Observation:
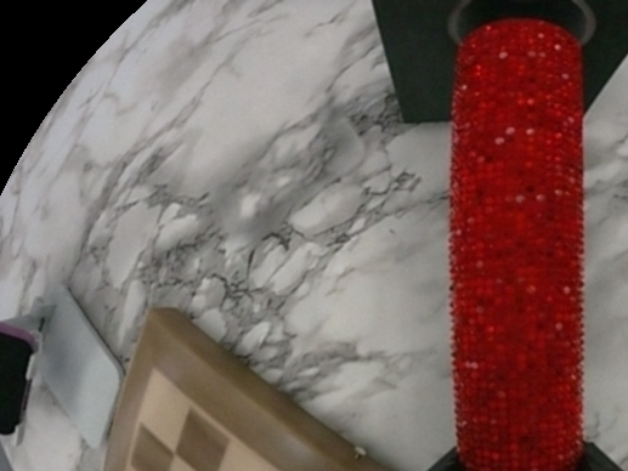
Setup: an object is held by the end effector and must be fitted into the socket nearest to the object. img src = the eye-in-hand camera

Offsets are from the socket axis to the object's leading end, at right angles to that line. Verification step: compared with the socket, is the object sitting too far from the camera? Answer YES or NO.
YES
